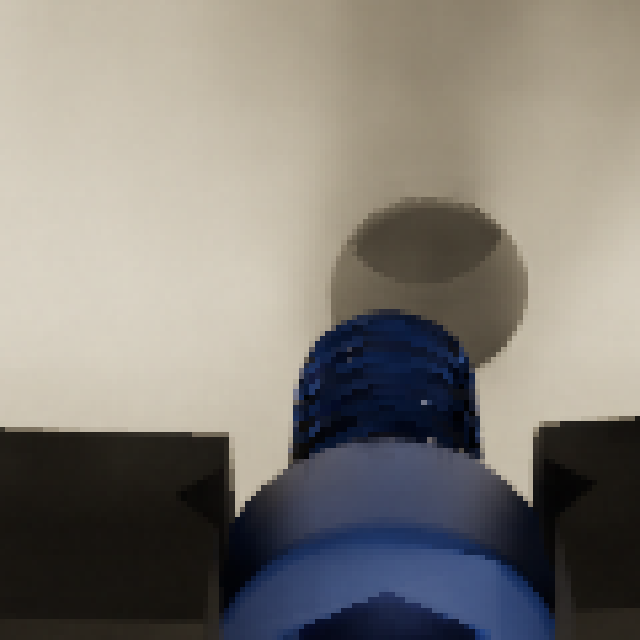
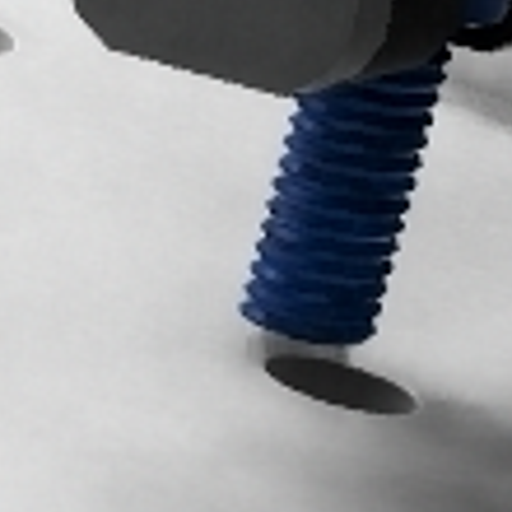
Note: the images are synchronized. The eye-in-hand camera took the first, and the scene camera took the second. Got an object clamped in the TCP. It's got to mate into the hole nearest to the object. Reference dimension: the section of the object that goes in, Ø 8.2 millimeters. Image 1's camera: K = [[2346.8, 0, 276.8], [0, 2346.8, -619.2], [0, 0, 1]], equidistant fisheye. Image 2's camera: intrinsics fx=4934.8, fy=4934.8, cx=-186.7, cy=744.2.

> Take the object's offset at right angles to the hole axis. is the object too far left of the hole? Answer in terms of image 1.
yes
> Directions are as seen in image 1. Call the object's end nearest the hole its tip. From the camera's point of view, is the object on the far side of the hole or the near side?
The far side
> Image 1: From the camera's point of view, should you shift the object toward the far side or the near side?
The near side
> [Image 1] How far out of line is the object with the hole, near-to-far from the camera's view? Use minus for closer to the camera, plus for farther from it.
+4.1 mm
